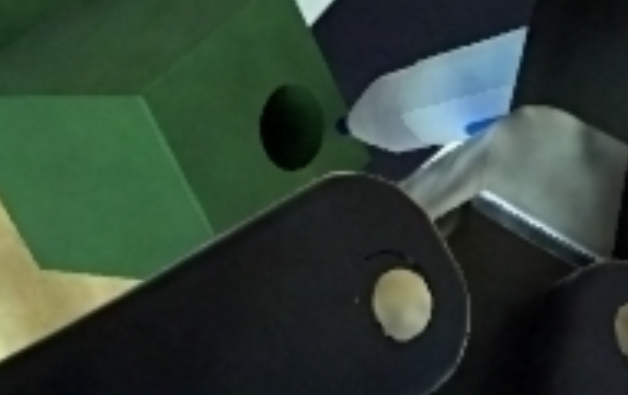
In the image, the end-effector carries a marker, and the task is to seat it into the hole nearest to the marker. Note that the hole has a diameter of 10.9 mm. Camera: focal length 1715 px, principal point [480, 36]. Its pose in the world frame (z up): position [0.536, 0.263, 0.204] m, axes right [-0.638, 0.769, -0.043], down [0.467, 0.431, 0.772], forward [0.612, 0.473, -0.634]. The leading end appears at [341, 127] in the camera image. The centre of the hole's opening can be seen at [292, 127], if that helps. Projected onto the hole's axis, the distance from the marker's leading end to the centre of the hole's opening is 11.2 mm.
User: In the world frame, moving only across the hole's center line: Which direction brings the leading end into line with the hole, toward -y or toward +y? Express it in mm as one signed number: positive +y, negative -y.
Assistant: 2.3
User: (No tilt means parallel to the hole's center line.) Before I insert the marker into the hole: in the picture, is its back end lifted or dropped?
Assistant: Lifted
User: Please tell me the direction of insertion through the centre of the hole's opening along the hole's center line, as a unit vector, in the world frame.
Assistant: [0.90, -0.26, -0.36]
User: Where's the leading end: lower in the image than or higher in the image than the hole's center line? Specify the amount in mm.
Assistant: 0.0 mm
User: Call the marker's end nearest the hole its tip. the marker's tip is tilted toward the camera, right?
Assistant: no
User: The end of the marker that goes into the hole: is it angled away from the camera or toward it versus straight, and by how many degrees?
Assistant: Away from the camera, 17°
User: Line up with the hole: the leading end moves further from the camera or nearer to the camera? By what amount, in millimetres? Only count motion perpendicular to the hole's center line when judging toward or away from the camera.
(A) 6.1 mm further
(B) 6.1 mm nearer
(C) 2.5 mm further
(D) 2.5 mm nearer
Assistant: C
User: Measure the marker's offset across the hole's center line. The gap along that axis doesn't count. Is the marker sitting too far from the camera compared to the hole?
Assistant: No
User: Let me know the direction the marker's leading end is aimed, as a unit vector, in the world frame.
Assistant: [0.93, 0.06, -0.37]
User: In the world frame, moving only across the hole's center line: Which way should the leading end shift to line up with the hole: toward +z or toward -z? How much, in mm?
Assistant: -z, 1.2 mm
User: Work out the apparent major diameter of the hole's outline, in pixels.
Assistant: 88 px
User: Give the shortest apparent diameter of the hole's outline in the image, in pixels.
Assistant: 64 px
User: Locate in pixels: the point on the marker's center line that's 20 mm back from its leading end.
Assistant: [426, 103]
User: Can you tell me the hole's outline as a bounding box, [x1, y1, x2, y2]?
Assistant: [260, 83, 323, 170]
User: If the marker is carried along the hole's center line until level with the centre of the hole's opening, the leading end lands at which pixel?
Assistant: [277, 126]
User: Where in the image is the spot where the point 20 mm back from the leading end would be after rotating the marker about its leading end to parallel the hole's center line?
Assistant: [468, 128]
